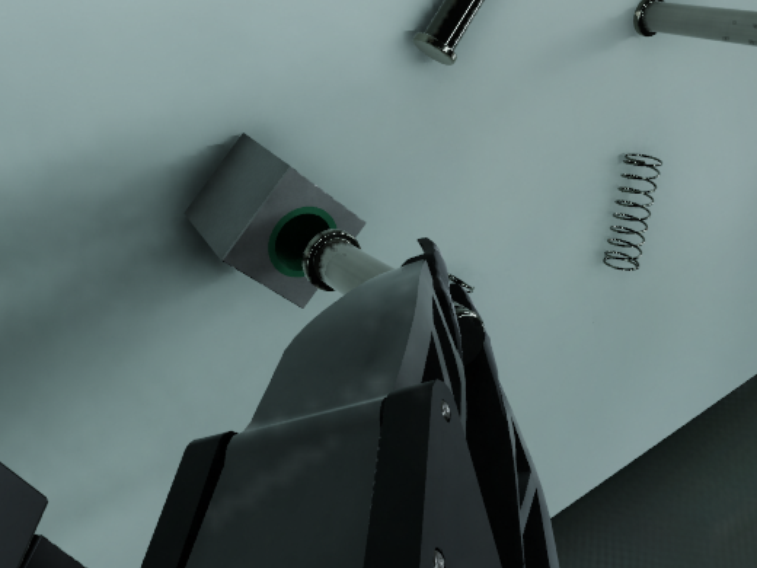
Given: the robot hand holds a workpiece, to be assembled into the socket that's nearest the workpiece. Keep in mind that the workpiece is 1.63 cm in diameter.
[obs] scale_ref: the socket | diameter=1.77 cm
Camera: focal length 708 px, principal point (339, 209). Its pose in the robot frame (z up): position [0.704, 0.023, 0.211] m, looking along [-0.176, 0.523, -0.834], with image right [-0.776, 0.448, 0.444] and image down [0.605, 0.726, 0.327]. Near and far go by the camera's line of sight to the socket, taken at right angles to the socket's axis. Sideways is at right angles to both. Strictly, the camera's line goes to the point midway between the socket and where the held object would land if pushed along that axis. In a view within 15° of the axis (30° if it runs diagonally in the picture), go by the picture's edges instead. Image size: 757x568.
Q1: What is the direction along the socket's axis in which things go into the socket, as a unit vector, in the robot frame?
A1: [0.00, 0.00, -1.00]
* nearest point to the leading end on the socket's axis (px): (335, 270)
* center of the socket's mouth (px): (303, 242)
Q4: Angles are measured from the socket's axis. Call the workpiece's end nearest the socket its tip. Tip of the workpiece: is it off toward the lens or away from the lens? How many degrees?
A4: Away from the lens, 6°
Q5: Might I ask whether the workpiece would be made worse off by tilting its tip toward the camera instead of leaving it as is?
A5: No
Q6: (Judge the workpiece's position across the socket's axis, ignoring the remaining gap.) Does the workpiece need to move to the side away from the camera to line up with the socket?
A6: Yes
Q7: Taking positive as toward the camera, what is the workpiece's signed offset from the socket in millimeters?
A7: +4 mm
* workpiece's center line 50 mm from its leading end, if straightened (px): (437, 354)
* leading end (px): (330, 258)
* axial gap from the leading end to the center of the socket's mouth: 20 mm
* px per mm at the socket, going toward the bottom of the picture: 3.5
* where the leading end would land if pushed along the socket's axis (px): (299, 231)
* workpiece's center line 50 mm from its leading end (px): (437, 326)
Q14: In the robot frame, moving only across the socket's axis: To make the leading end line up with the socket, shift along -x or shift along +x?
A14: +x
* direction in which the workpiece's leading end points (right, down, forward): [-0.44, -0.21, 0.88]
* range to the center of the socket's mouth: 20.4 cm
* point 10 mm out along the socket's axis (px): (318, 255)
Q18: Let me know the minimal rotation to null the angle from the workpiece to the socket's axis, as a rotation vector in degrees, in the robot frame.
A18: [-6, 3, 0]
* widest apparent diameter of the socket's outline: 62 px
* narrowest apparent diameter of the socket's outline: 51 px
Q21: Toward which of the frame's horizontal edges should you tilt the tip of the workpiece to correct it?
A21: Toward the top edge
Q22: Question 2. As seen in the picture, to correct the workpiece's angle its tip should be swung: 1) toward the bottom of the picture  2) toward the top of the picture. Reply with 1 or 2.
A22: 2
